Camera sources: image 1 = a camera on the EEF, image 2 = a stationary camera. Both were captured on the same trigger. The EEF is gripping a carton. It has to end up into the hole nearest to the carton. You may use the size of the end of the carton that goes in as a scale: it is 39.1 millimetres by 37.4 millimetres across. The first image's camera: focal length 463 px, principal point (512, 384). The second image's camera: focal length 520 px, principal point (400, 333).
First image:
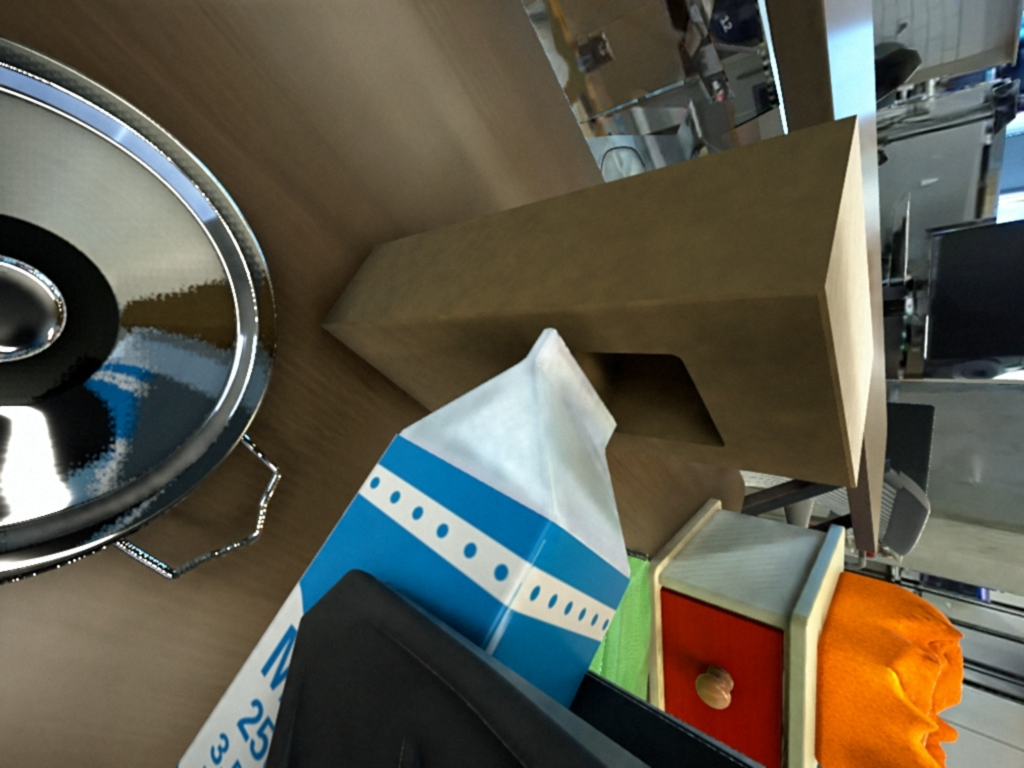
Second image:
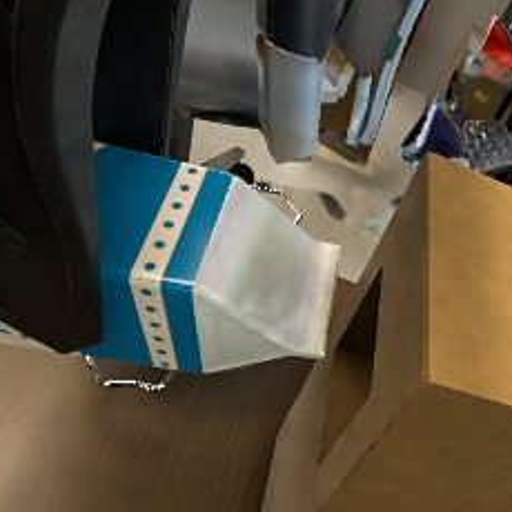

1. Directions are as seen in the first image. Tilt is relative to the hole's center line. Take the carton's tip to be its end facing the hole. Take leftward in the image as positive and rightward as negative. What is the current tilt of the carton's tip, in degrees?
-7°
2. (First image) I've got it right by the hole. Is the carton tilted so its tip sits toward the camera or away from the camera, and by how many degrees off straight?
Tip toward the camera, 6°
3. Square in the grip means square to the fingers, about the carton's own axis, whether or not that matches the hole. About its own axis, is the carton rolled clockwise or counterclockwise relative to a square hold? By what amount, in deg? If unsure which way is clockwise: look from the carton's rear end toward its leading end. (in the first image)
clockwise, 7 deg
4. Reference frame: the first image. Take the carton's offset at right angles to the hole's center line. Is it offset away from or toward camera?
Toward
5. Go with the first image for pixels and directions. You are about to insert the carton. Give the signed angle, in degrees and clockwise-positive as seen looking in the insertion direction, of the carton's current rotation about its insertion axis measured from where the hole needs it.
+7°
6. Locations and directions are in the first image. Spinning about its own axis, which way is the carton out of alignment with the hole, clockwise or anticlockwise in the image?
It's out clockwise.
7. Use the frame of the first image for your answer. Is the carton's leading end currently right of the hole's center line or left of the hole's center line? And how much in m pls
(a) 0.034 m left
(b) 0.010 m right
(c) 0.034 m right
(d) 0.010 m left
d
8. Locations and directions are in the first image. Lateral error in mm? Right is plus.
-10 mm
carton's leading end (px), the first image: (587, 379)
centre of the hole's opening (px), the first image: (625, 399)
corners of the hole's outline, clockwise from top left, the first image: (524, 351), (677, 351), (728, 448), (593, 429)
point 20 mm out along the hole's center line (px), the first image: (599, 473)
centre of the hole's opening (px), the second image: (349, 367)
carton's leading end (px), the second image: (334, 299)
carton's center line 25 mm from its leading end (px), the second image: (240, 281)
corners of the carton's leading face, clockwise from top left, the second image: (342, 245), (326, 354), (324, 360), (340, 252)
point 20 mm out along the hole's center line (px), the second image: (271, 344)
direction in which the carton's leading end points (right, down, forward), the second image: [0.97, 0.18, 0.18]
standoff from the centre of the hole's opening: 0.007 m
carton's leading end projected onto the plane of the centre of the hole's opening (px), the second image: (358, 307)
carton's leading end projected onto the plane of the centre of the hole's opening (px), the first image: (597, 352)
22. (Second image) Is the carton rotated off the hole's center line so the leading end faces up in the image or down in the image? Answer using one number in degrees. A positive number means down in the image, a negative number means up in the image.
-7
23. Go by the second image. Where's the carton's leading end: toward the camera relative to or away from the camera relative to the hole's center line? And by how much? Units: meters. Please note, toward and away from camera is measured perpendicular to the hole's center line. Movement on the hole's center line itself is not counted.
away, 0.012 m
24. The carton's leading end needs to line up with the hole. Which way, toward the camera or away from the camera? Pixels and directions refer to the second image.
toward
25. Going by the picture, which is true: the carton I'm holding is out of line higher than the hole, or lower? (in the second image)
higher
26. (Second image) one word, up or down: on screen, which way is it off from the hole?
up
